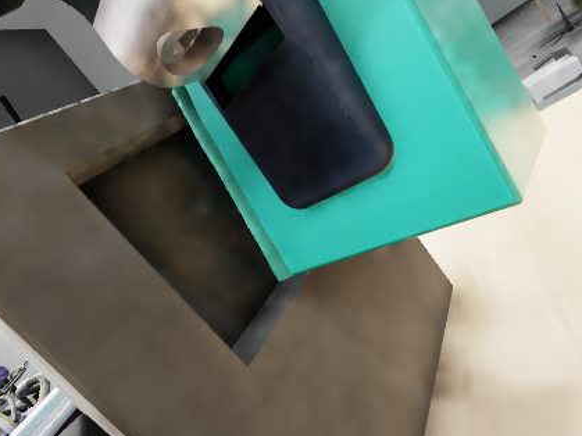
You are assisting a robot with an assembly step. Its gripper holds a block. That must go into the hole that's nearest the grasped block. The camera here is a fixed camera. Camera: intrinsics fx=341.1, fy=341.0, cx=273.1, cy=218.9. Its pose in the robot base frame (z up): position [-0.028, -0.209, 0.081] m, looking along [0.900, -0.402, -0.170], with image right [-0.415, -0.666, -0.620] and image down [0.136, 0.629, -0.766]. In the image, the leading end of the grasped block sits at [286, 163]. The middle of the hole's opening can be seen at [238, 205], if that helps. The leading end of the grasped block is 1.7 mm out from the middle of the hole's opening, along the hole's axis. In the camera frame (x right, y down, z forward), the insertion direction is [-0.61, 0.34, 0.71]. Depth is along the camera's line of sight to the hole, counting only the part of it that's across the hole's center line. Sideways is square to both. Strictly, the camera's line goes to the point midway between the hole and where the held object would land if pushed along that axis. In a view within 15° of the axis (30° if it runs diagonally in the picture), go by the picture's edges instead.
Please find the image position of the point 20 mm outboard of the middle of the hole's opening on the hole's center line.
[300, 164]
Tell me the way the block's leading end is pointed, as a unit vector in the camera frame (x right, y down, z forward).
[-0.61, 0.33, 0.72]
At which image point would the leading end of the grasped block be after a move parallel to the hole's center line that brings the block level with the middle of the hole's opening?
[282, 166]
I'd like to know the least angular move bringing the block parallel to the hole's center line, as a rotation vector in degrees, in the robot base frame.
[0, 0, 1]
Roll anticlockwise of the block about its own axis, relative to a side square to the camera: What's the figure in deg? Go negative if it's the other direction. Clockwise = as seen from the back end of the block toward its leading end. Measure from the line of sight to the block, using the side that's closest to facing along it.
-8
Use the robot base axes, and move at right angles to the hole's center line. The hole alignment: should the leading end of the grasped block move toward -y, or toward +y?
+y
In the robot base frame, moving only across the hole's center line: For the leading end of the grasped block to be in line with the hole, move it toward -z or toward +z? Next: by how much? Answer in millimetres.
0 mm
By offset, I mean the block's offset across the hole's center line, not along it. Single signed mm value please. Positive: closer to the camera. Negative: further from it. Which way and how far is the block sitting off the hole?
-20
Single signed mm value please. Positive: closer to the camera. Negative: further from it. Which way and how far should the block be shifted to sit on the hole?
20
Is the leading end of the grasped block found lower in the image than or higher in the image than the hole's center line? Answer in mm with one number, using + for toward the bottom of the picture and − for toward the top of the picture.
-2
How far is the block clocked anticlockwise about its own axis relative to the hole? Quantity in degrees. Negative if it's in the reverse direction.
-13
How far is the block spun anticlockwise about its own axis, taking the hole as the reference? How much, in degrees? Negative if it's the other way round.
-13
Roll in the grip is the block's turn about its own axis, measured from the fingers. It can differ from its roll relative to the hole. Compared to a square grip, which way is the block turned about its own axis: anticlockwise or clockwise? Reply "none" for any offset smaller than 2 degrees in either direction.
Clockwise
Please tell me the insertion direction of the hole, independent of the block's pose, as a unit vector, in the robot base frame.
[0.94, 0.33, 0.00]
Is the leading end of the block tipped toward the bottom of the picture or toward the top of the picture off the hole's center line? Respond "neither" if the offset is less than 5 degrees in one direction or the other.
neither
